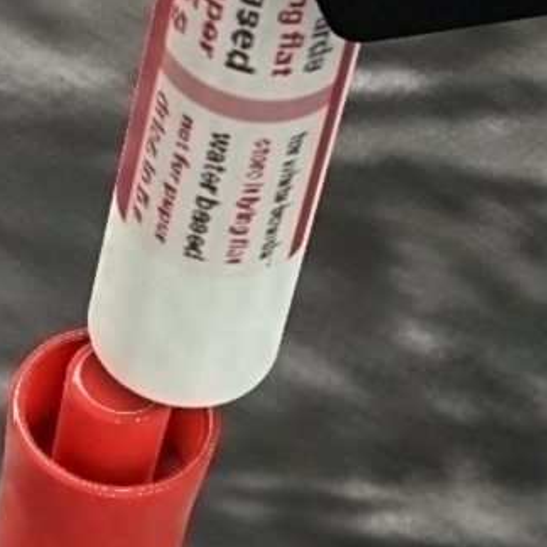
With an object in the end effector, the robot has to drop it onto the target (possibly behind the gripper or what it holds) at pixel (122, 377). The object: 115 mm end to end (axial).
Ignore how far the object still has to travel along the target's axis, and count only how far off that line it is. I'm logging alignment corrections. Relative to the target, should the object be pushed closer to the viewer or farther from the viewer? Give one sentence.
It should be pushed closer to the viewer.
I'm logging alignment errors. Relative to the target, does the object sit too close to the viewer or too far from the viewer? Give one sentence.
It sits too far from the viewer.
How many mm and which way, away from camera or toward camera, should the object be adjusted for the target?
5 mm toward the camera.
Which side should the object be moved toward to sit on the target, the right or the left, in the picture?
left
